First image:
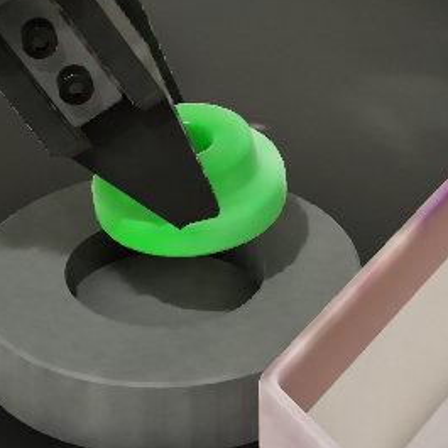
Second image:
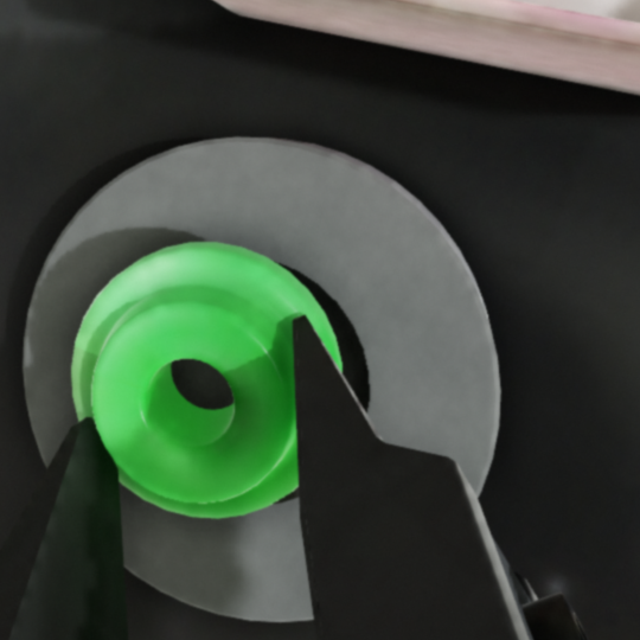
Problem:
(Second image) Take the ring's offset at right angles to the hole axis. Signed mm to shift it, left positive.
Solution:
-1.0 mm

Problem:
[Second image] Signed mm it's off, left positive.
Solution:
1.0 mm

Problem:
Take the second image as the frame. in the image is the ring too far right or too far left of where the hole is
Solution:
too far left

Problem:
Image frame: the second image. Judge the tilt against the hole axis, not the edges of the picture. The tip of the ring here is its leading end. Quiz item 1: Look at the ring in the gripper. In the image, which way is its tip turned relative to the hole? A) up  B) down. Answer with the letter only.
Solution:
A

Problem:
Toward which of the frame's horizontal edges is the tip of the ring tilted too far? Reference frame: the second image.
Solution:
Toward the top edge

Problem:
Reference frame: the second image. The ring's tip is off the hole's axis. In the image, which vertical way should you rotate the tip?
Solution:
Down

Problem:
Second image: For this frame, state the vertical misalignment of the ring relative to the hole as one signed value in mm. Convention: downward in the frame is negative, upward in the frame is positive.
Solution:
+4.7 mm

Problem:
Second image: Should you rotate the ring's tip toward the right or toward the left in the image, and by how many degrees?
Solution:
Toward the right, 4°

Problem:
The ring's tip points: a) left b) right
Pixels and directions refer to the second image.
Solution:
a

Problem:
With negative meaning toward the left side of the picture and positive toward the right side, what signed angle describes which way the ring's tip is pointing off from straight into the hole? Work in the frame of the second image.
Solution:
-4°
